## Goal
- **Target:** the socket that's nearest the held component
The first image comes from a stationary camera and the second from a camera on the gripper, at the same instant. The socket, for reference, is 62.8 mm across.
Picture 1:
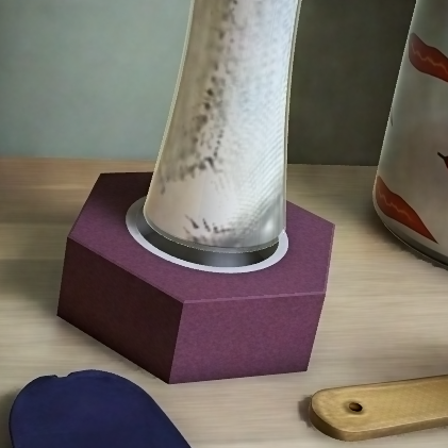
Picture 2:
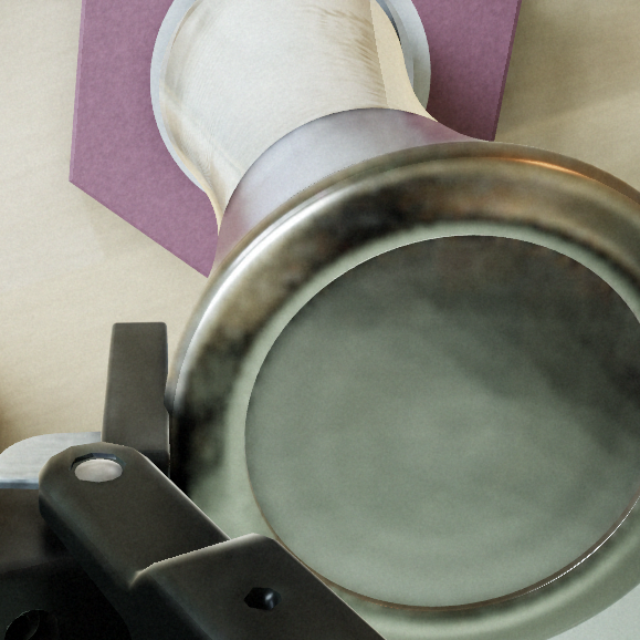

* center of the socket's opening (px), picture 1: [207, 229]
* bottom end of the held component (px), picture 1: [214, 220]
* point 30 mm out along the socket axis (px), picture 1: [219, 167]
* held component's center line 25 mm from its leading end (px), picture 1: [222, 167]
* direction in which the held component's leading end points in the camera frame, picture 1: [-0.13, 0.89, 0.43]
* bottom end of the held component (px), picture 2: [281, 89]
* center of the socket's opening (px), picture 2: [289, 82]
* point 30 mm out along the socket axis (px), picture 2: [298, 101]
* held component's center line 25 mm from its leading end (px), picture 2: [292, 111]
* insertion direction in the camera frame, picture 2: [0.04, -0.35, 0.93]
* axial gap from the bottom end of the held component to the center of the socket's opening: 3.9 mm
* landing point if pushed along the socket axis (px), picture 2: [280, 86]
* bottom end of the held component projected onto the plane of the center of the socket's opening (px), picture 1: [212, 228]
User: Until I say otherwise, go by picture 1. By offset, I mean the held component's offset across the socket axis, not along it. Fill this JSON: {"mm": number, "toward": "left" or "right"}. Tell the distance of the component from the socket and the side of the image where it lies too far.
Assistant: {"mm": 2.2, "toward": "right"}
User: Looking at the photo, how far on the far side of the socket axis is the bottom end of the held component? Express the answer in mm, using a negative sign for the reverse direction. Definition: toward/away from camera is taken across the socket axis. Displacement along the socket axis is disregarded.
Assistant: 1.2
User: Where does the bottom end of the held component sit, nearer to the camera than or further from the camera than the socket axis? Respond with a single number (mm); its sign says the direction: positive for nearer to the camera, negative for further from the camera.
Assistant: -1.2
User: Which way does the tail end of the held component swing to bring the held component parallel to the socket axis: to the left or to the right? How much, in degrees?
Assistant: 2° right
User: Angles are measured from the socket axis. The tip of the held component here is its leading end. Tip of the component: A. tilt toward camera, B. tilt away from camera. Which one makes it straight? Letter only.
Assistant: B
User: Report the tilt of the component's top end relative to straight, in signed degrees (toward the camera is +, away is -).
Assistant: -3°
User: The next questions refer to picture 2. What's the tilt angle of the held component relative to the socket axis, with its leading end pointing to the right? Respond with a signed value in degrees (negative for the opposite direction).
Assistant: -2
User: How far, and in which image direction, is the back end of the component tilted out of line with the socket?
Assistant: 2° to the right
